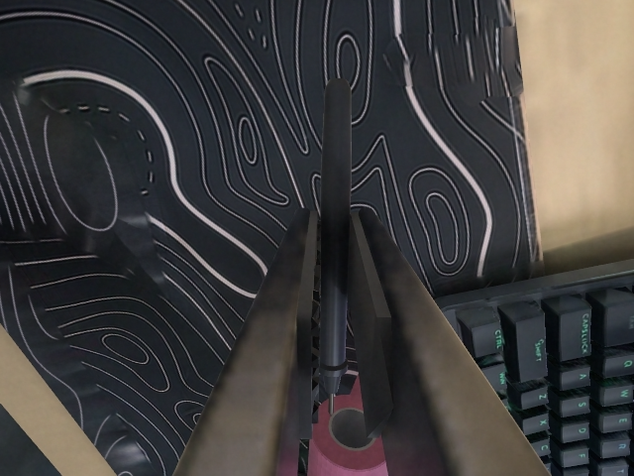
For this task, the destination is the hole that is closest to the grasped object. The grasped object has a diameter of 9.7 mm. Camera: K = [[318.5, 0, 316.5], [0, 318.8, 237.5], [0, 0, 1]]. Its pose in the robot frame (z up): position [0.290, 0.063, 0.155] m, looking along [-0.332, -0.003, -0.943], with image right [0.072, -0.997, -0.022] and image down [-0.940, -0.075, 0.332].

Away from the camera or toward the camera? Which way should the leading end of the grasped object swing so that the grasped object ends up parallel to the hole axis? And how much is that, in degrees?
away, 7°
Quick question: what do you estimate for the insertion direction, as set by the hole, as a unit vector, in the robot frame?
[-1.00, -0.02, 0.00]
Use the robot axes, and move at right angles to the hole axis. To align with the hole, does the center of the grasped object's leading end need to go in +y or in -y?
-y
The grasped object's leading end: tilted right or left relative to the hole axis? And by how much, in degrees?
right, 4°
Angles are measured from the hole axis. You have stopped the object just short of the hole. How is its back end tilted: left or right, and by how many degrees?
Left, 4°
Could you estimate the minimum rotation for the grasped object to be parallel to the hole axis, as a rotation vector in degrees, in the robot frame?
[0, -7, -3]
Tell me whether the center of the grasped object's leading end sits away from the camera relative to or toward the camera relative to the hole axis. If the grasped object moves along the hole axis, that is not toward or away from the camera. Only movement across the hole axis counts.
toward
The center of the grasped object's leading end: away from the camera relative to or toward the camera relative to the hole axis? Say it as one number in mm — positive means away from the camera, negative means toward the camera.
-9.0
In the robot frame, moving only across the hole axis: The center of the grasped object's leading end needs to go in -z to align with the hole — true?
yes
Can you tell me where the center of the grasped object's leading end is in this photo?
(330, 416)
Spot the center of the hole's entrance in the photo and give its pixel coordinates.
(352, 427)
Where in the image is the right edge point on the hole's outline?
(374, 431)
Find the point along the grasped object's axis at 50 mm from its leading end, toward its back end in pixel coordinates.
(333, 268)
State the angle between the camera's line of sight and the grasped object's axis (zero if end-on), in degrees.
49°
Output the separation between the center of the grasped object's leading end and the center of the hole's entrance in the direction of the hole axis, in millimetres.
13.3 mm
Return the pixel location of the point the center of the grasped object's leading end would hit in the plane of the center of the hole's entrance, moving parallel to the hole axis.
(328, 446)
